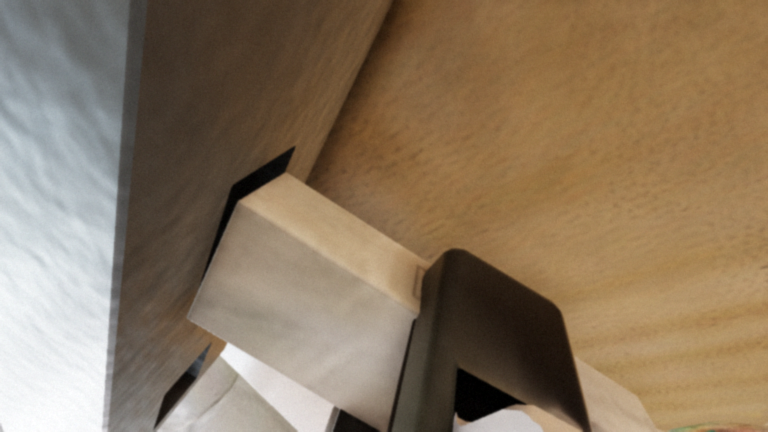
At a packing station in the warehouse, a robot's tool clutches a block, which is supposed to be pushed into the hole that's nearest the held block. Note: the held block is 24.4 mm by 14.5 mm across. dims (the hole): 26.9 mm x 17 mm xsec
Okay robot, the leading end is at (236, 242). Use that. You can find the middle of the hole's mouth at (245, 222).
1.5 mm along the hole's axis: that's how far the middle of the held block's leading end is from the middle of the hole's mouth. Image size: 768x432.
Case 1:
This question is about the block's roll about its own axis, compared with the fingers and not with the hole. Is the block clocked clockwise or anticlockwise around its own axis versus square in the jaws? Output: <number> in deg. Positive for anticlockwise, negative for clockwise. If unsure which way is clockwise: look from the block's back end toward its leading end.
-10.7
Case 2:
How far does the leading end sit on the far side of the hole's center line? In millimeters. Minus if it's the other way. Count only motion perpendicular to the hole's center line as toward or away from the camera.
-2.2
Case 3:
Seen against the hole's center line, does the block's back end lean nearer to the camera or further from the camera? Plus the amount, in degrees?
0.9° further
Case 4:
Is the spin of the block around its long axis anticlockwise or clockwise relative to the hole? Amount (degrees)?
9.5° clockwise
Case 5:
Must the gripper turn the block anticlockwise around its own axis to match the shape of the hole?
Yes
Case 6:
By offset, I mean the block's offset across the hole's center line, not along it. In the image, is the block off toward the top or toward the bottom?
Bottom
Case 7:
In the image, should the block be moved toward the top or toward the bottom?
Top
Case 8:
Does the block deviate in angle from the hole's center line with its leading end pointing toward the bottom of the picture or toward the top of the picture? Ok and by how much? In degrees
1.2° down
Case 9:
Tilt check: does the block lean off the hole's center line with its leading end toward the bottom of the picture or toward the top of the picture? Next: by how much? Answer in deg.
1.2° down
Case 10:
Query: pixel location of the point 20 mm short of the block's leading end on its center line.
(341, 306)
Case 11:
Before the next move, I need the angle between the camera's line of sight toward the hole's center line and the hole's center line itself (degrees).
74.9
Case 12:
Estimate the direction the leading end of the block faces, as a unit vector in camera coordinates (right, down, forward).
[-0.84, -0.54, -0.07]
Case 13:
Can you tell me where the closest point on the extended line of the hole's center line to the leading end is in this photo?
(253, 226)
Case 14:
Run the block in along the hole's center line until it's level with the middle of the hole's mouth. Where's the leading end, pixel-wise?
(229, 237)
